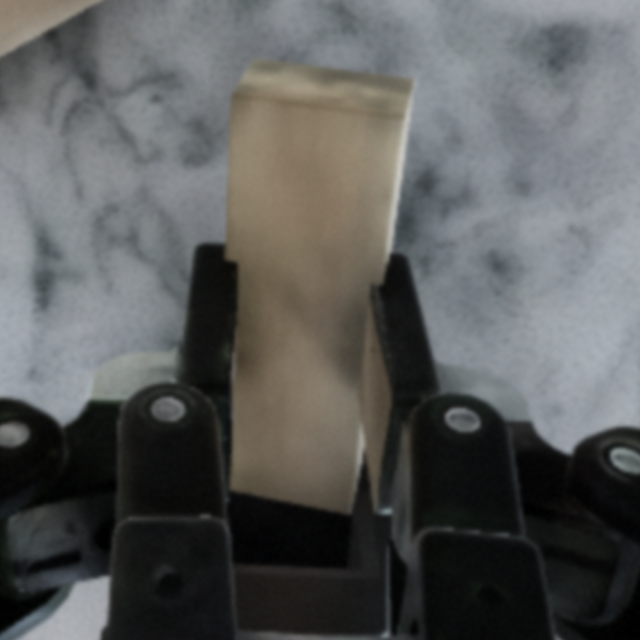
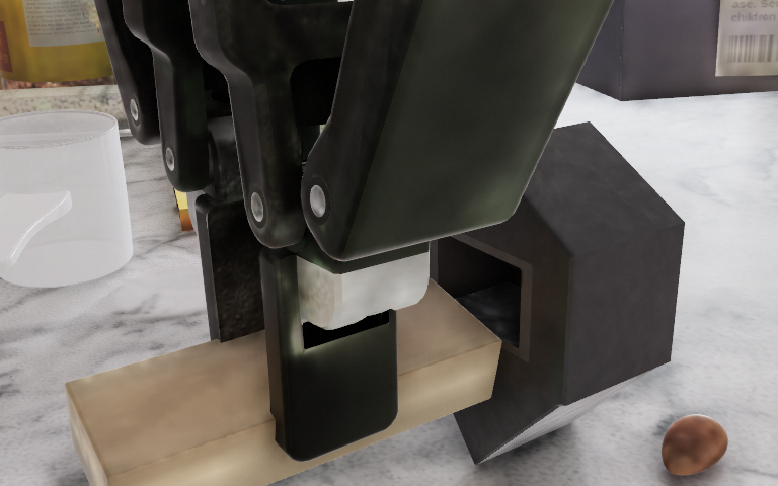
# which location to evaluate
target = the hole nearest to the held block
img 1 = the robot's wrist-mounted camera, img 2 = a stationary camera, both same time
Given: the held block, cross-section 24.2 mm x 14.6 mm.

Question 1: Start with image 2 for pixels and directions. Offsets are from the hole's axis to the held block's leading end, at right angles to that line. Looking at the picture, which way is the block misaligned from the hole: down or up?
Down

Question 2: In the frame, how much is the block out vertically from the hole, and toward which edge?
8.4 mm, toward the bottom edge

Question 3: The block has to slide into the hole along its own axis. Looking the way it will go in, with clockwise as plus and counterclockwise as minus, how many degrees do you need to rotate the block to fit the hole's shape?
-12°

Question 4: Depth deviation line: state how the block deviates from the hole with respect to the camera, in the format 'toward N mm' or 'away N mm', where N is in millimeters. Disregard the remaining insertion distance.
away 6.6 mm

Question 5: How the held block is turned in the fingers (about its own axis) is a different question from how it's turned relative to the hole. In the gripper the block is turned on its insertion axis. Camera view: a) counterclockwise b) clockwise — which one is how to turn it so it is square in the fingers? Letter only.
a
